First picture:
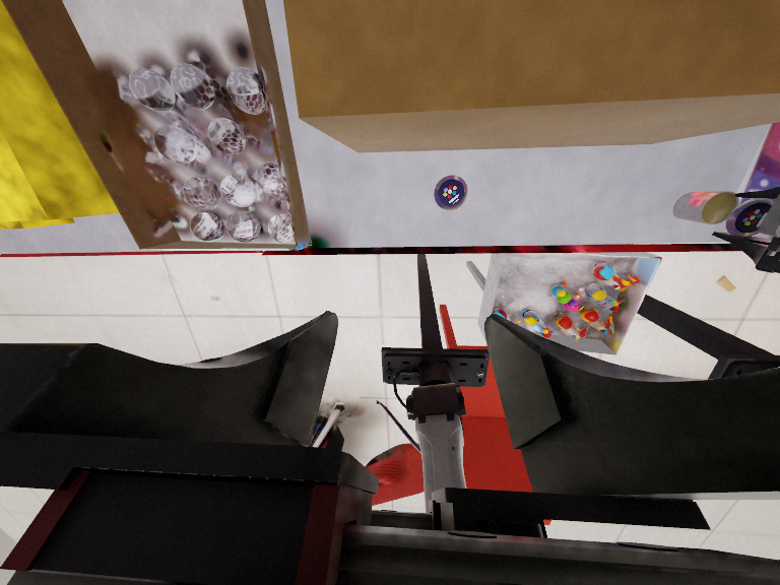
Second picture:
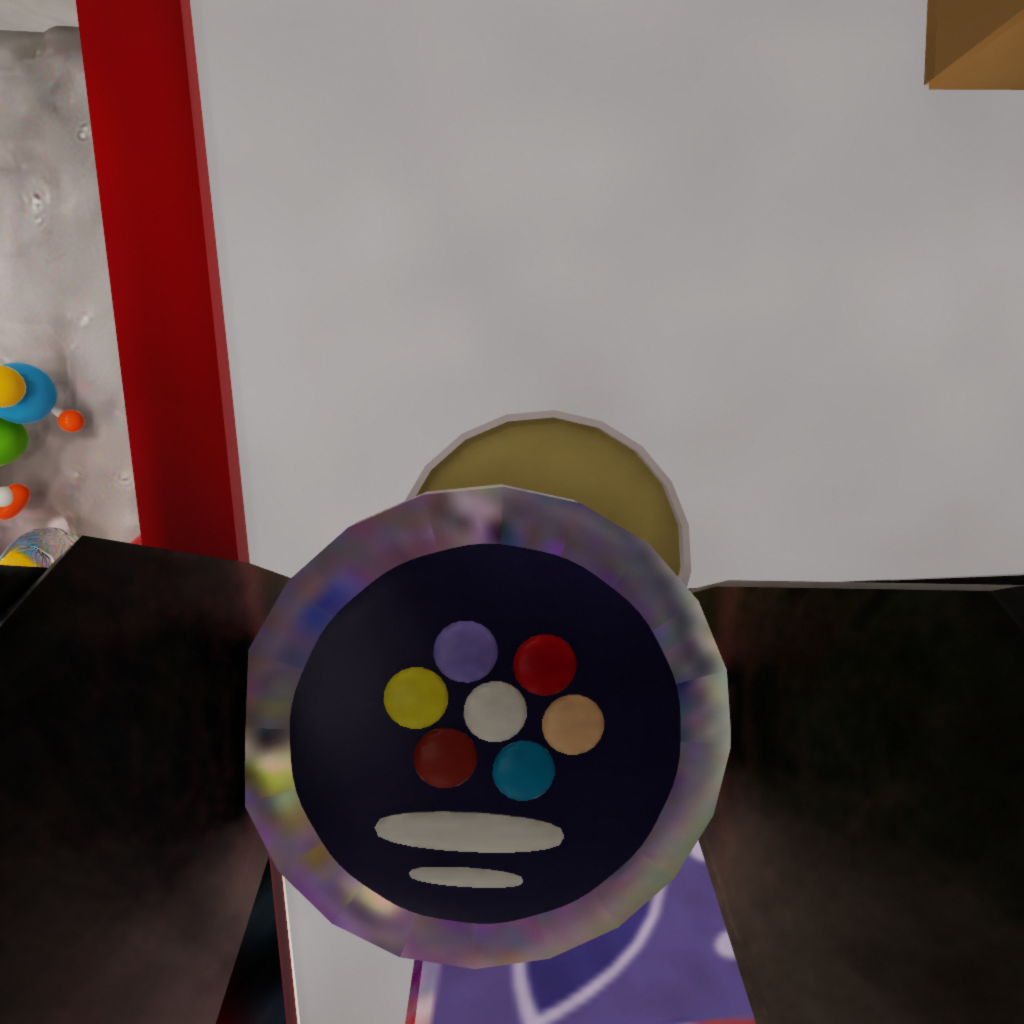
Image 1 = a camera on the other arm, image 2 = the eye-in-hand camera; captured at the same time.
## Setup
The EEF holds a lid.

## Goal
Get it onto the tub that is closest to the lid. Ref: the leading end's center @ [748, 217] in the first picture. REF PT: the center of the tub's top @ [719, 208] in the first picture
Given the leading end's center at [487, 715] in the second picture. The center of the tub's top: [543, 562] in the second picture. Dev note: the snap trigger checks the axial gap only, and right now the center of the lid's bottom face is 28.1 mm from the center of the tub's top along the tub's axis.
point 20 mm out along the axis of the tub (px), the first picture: [736, 209]
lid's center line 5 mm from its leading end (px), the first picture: [753, 218]
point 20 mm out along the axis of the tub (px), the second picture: [562, 598]
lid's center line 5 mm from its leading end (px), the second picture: [488, 736]
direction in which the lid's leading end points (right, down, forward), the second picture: [-0.06, -0.09, 0.99]
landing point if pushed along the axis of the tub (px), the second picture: [483, 631]
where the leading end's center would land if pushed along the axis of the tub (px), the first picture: [724, 215]

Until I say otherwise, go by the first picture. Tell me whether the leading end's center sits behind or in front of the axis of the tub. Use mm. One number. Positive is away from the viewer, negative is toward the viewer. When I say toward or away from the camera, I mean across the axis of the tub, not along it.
10.7

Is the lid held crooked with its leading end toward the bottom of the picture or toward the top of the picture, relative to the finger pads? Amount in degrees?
Unclear from this view: probably between 26 deg up and 11 deg down. A closer look or another angle would help.

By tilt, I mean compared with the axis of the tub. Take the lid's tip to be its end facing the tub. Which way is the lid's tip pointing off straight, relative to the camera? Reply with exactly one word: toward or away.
away

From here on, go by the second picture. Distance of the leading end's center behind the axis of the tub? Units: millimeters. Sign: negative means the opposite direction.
7.9

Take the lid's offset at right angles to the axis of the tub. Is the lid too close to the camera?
No.
